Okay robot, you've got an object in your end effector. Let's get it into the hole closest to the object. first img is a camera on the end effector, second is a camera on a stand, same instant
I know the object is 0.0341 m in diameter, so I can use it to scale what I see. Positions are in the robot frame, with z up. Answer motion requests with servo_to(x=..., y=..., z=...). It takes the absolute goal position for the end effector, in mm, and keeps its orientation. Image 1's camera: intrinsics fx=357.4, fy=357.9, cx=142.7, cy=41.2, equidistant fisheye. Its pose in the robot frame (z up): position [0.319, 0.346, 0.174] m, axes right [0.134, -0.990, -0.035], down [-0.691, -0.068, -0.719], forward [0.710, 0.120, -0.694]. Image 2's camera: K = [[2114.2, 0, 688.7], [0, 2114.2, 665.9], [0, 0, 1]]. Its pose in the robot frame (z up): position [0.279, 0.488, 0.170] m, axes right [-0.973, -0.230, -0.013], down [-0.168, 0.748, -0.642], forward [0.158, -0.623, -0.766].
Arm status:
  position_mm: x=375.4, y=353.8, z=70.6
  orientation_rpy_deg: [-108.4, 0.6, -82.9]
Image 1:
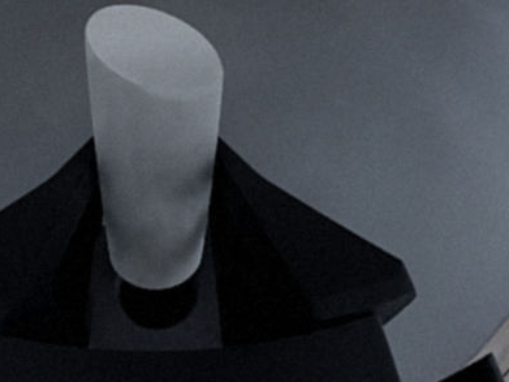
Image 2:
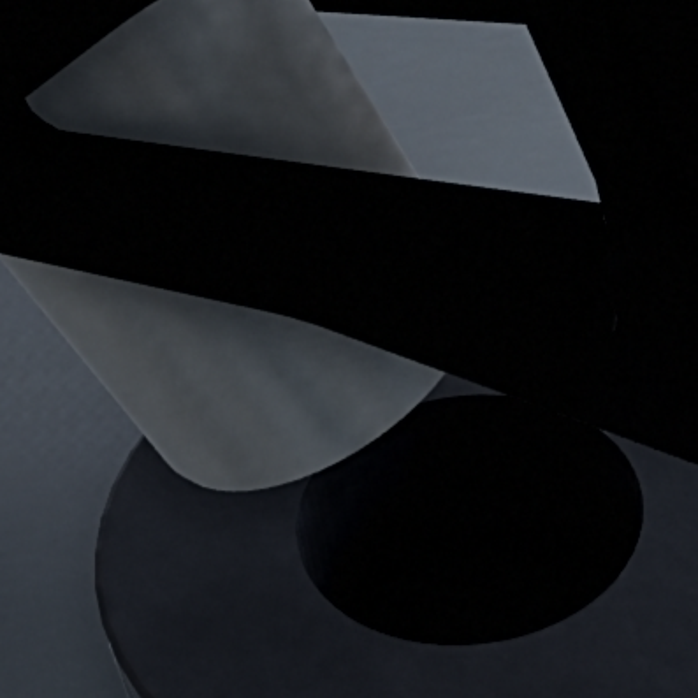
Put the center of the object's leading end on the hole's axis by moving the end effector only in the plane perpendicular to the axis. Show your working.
Now at x=375.4, y=353.8, z=70.6
Move by x=-12.1, y=-1.9, z=0.0
x: 375.4 - 12.1 = 363.3
y: 353.8 - 1.9 = 351.9
z: 70.6 + 0.0 = 70.6
Answer: servo_to(x=363.3, y=351.9, z=70.6)
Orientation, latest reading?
[-108.4, 0.6, -82.9]
